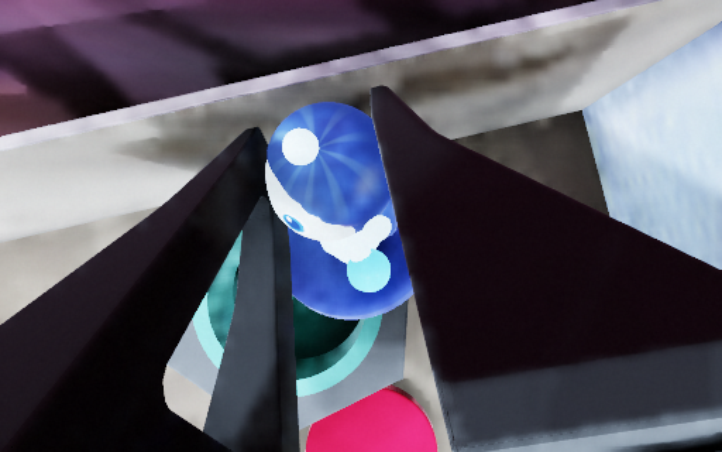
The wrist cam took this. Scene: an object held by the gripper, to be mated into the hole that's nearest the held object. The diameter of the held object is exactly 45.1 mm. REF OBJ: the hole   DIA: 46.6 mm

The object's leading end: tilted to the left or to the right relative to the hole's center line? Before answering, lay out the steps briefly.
Leading end at (354, 235)
50 mm back along its center line: (298, 150)
If it were straight, that would be at (349, 228)
The difference has a component of 52.5 px to the left
At about 5.82 px/mm, that's 52.5 / 5.82 = 9.0 mm
Its tail end leans asin(9.0 / 50) = 10° that way, so its leading end points to the right
Final answer: Right
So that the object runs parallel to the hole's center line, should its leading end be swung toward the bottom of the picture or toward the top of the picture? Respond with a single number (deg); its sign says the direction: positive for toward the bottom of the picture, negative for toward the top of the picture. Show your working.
Leading end at (354, 235)
50 mm back along its center line: (298, 150)
If it were straight, that would be at (349, 228)
The difference has a component of 80.1 px toward the top of the picture
At about 5.81 px/mm, that's 80.1 / 5.81 = 13.8 mm
Its tail end leans asin(13.8 / 50) = 16° that way, so its leading end points toward the bottom of the picture
Final answer: -16
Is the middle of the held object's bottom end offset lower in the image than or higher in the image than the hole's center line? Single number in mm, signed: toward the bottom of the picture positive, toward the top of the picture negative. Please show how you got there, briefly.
Leading end at (354, 235), hole at (287, 299)
Gap along the axis ≈ 10.9 mm
Pushed straight in, it lands at (355, 236)
Its miss has a component of 62.8 px toward the top of the picture
Scale that way ≈ 3.44 px/mm
Offset = 62.8 / 3.44 = 18.3 mm
Final answer: -18.3
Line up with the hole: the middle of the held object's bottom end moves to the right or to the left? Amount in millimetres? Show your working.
Leading end at (354, 235), hole at (287, 299)
Gap along the axis ≈ 10.9 mm
Pushed straight in, it lands at (355, 236)
Its miss has a component of 67.7 px to the right
Scale that way ≈ 3.42 px/mm
Offset = 67.7 / 3.42 = 19.8 mm
Final answer: Left, 19.8 mm
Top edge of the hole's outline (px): (287, 219)
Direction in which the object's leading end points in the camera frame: [0.18, 0.32, 0.93]
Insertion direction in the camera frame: [0.00, 0.05, 1.00]
